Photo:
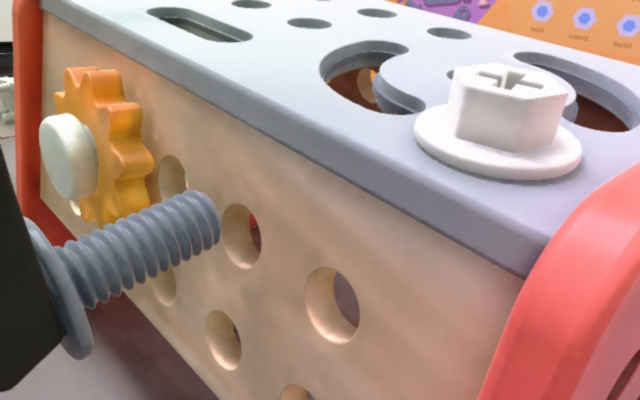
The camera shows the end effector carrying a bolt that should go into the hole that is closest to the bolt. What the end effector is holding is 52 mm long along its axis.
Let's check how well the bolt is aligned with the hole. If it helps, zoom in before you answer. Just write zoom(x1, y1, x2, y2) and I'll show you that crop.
zoom(0, 30, 340, 370)
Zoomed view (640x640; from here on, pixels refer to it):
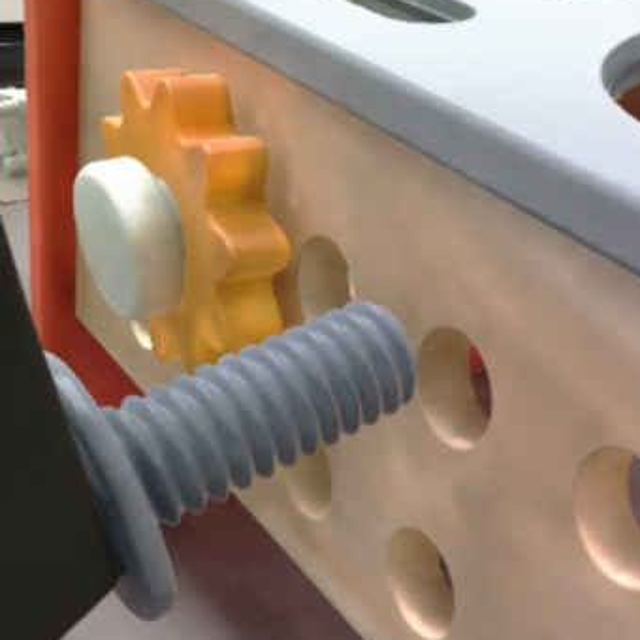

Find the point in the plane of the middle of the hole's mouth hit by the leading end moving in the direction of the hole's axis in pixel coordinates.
(443, 339)

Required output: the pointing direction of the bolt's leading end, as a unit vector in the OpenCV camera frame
[0.72, -0.37, 0.58]

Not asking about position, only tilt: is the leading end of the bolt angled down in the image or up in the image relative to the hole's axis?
Up

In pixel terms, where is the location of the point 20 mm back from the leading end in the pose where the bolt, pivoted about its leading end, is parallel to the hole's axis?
(252, 374)

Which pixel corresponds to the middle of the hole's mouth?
(452, 387)

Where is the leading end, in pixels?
(392, 348)

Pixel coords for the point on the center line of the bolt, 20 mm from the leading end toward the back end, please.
(256, 411)

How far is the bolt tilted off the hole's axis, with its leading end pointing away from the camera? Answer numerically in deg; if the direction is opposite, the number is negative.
-7

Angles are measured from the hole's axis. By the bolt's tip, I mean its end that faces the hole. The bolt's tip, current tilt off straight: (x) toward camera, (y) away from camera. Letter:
x

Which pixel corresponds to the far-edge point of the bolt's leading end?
(370, 353)

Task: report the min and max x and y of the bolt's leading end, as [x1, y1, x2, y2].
[362, 299, 424, 397]
